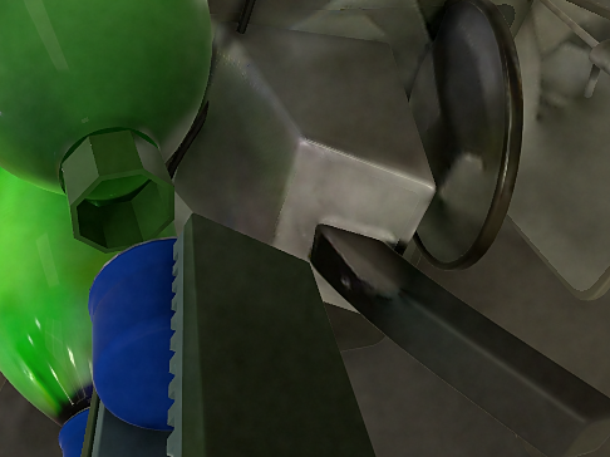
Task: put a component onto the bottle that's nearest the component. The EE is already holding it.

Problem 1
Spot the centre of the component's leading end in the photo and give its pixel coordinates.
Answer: (169, 299)

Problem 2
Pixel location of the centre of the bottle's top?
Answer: (124, 213)

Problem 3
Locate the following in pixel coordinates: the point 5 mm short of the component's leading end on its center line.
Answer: (172, 319)

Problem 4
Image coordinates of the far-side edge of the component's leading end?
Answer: (184, 351)

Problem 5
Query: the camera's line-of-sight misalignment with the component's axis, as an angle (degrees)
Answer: 47.0

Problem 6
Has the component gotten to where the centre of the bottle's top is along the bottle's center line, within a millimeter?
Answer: no

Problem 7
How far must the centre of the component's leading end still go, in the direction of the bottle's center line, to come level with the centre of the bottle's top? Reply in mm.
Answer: 24 mm

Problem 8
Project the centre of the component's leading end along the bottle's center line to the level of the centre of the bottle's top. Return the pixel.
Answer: (142, 214)

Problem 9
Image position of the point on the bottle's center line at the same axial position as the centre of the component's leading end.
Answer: (149, 298)

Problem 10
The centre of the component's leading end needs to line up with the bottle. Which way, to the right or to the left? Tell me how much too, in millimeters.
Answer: 4 mm left

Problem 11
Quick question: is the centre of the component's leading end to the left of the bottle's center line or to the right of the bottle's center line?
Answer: right

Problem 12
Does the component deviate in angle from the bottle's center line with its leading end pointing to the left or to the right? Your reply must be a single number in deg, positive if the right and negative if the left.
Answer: 8.2

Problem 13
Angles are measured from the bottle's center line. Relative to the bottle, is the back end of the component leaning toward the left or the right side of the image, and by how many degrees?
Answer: Toward the left side, 8.2 degrees

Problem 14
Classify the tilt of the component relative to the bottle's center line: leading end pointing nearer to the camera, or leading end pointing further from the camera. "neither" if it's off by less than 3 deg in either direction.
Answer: further

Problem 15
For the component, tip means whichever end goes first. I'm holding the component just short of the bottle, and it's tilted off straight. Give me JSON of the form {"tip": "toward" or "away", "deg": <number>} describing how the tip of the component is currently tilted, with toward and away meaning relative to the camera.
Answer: {"tip": "away", "deg": 6.0}

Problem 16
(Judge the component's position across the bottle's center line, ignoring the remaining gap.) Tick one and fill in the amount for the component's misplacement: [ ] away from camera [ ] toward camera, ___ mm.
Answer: Away from camera, 2 mm

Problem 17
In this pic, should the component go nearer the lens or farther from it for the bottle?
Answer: Nearer
